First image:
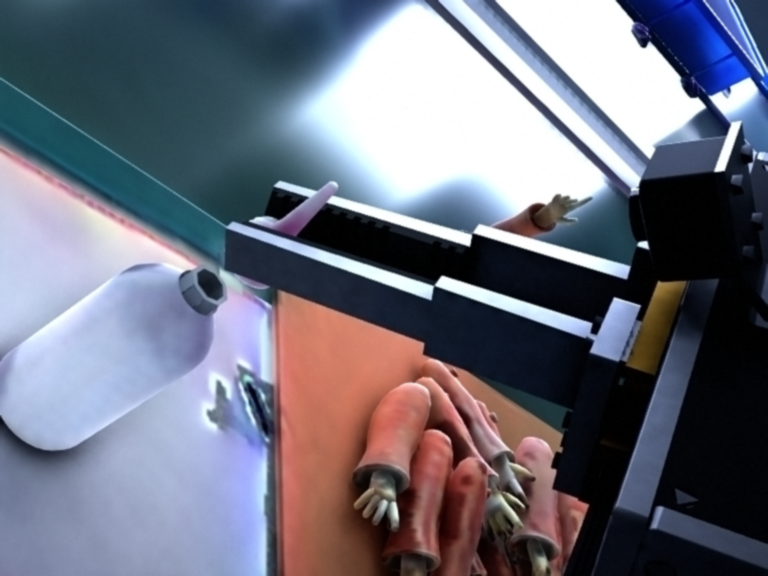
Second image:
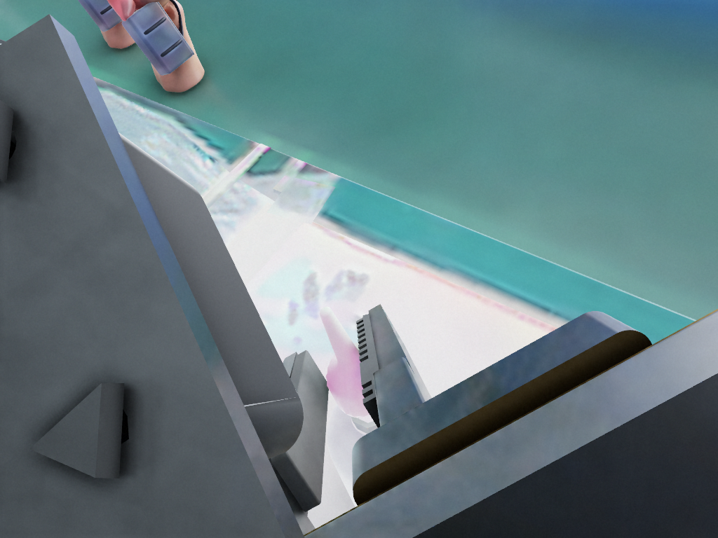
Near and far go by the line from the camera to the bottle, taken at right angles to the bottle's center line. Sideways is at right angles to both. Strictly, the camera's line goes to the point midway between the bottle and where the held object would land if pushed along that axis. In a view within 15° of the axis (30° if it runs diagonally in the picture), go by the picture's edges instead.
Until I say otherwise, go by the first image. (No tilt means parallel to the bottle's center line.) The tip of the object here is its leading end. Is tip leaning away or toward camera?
away
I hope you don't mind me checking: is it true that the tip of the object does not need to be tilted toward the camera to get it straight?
No
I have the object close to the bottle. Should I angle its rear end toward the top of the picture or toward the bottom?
Bottom
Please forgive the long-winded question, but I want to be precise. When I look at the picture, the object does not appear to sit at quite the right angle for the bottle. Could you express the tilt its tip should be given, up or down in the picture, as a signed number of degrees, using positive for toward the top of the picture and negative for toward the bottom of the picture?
+7°
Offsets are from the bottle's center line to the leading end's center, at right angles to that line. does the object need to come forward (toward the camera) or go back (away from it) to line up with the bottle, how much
forward, 1 mm
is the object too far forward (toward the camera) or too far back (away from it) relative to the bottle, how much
too far back, 1 mm
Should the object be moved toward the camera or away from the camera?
toward the camera
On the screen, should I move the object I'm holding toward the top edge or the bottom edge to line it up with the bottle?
top
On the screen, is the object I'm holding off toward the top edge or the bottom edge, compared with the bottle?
bottom
